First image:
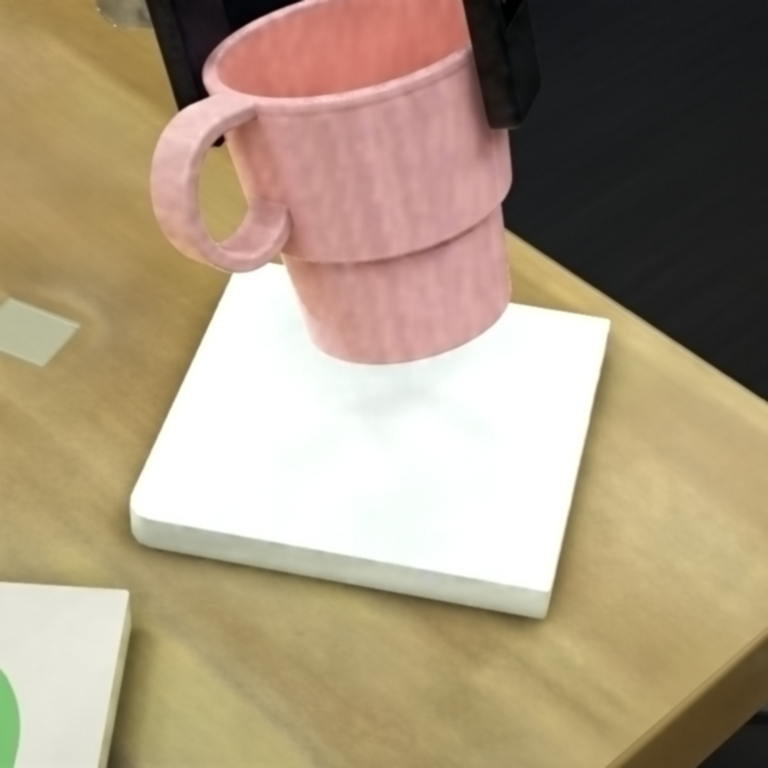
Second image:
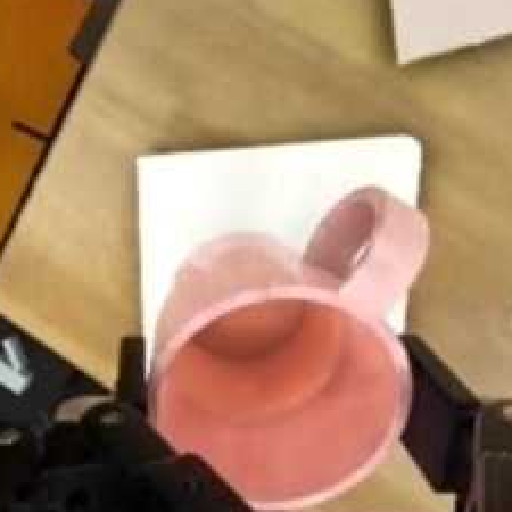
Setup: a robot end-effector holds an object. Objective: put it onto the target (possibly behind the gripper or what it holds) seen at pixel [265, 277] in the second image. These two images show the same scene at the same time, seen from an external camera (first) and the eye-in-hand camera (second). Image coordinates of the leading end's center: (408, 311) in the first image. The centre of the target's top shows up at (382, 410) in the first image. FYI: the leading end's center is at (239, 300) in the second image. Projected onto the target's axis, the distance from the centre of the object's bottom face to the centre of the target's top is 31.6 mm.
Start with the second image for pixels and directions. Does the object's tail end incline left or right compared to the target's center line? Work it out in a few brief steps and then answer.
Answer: Leading end at (239, 300)
50 mm back along its center line: (265, 377)
If it were straight, that would be at (207, 348)
The difference has a component of 58.4 px right
At about 3.95 px/mm, that's 58.4 / 3.95 = 14.8 mm
Its tail end leans asin(14.8 / 50) = 17° that way, so its leading end points left
Final answer: Right
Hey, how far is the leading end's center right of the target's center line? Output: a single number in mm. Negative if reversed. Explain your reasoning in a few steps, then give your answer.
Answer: Leading end at (239, 300), target at (265, 277)
Gap along the axis ≈ 31.6 mm
Pushed straight on, it lands at (253, 279)
Its miss has a component of 11.8 px left
Scale that way ≈ 2.77 px/mm
Offset = 11.8 / 2.77 = 4.3 mm
Final answer: -4.3
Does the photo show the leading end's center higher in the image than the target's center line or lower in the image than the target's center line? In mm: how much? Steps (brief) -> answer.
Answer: Leading end at (239, 300), target at (265, 277)
Gap along the axis ≈ 31.6 mm
Pushed straight on, it lands at (253, 279)
Its miss has a component of 3.5 px down in the image
Scale that way ≈ 2.69 px/mm
Offset = 3.5 / 2.69 = 1.3 mm
Final answer: 1.3 mm lower
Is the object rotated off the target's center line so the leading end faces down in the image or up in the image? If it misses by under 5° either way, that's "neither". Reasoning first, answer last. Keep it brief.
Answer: Leading end at (239, 300)
50 mm back along its center line: (265, 377)
If it were straight, that would be at (207, 348)
The difference has a component of 26.1 px down in the image
At about 3.68 px/mm, that's 26.1 / 3.68 = 7.1 mm
Its tail end leans asin(7.1 / 50) = 8° that way, so its leading end points up in the image
Final answer: Up
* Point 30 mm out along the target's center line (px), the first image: (388, 316)
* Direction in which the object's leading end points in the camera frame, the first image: [0.20, 0.84, 0.51]
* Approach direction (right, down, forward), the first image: [-0.05, 0.71, 0.70]
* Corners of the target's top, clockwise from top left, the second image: (131, 152), (423, 134), (401, 403), (144, 386)
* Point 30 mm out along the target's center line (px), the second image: (253, 296)
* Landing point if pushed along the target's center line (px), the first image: (400, 410)
